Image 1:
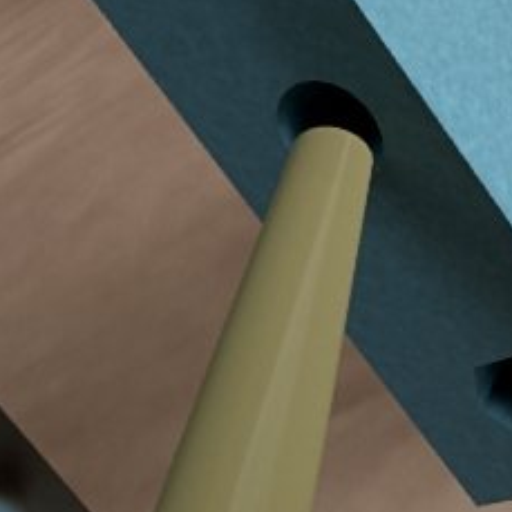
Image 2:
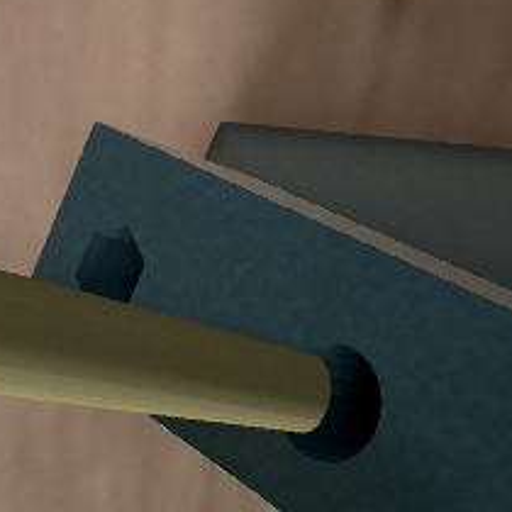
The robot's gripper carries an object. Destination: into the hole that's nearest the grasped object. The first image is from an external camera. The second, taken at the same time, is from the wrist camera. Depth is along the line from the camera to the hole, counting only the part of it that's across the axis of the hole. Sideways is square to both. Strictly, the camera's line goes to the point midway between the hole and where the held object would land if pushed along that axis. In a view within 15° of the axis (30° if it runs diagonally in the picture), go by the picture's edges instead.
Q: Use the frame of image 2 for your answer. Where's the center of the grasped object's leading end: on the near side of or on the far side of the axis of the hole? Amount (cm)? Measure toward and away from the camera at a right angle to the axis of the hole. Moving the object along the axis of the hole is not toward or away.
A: Far side, 0.19 cm

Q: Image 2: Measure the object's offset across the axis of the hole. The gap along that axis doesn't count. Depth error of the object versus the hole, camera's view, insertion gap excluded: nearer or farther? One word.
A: farther

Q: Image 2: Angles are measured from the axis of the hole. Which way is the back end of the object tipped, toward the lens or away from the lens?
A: Away from the lens
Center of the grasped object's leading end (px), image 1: [333, 155]
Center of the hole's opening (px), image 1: [329, 133]
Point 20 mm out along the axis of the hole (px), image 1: [228, 242]
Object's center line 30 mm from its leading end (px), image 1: [266, 398]
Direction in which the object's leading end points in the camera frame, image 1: [0.12, -0.68, 0.72]
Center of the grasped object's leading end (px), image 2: [305, 392]
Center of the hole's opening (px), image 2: [328, 401]
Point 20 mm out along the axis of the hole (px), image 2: [209, 379]
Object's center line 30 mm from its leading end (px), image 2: [57, 343]
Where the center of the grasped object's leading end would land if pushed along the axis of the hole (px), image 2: [314, 394]
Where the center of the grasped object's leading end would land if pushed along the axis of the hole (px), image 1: [339, 147]
